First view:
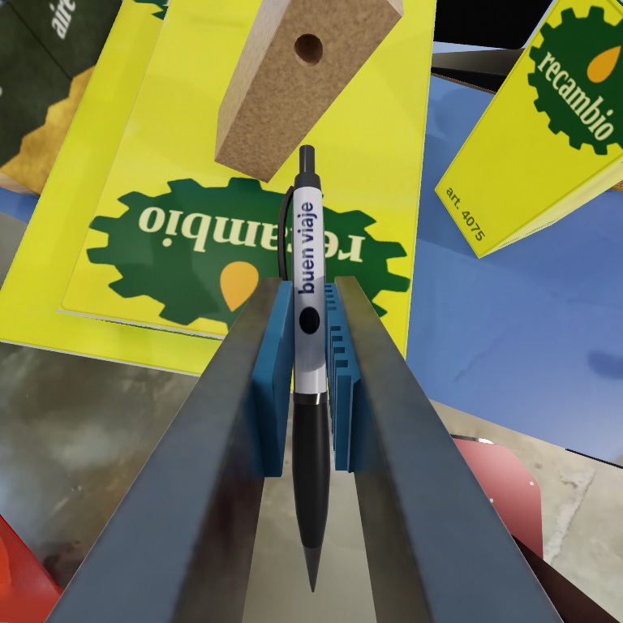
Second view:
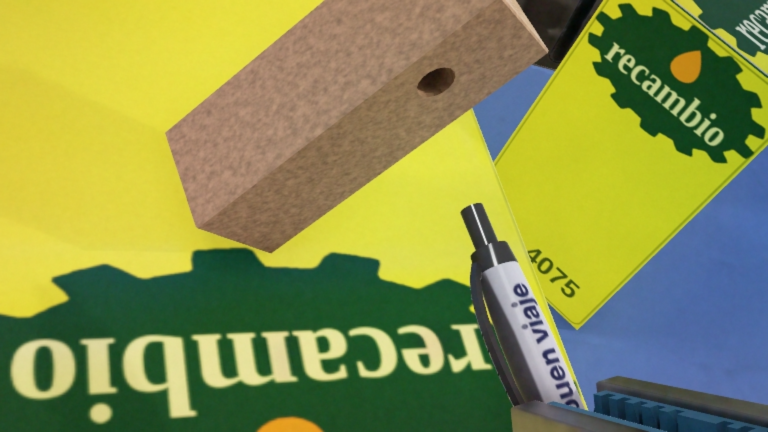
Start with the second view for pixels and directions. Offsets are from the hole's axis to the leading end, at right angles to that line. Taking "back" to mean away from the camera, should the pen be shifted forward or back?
forward
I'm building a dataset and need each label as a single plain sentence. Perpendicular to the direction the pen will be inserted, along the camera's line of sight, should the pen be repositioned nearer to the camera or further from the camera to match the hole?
It should be repositioned nearer to the camera.
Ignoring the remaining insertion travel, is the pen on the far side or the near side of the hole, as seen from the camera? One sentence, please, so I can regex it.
It is on the far side.
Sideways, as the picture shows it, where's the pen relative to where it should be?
Too far left
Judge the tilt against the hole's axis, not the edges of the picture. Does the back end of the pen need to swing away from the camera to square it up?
No
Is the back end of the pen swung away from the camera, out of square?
Yes
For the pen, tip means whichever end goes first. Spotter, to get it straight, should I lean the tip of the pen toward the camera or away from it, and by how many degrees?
Away from the camera, 7°
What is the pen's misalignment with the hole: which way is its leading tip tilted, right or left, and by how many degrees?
Right, 5 degrees
